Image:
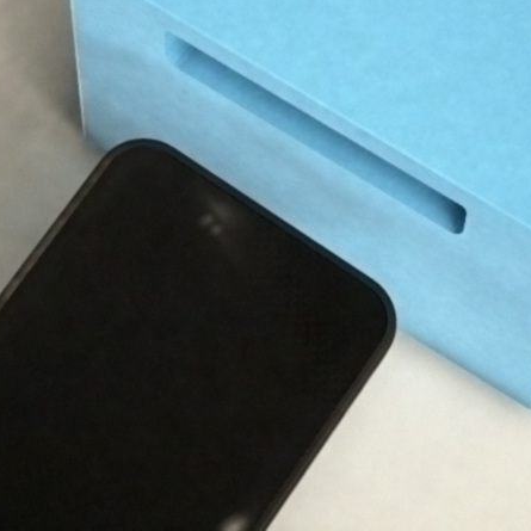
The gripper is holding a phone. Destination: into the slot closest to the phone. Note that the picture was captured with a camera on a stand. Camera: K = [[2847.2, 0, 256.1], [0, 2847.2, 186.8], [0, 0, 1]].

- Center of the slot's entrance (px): (312, 133)
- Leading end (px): (271, 219)
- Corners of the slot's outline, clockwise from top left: (164, 28), (467, 209), (462, 239), (165, 61)
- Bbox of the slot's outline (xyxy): [164, 28, 467, 239]
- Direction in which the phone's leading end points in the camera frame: [0.55, -0.76, 0.36]
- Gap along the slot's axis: 17.0 mm
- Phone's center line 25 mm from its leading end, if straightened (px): (199, 315)
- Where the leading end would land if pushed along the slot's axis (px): (318, 155)
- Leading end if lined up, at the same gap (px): (264, 197)

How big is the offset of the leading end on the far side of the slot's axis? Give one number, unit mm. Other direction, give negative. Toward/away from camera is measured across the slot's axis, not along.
+7.1

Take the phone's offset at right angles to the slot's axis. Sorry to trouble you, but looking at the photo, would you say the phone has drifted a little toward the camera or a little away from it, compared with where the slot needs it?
away

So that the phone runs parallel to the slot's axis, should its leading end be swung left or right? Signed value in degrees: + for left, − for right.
-1

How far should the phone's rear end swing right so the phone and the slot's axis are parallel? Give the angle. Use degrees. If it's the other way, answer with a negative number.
-1

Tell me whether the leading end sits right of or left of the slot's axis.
Right

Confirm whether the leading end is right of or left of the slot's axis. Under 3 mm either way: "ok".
Right

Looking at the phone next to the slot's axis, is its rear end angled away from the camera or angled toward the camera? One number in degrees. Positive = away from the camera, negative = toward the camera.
+1

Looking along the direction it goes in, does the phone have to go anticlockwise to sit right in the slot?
Yes

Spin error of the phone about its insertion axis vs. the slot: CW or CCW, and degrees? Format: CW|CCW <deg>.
CW 8
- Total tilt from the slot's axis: 2 degrees
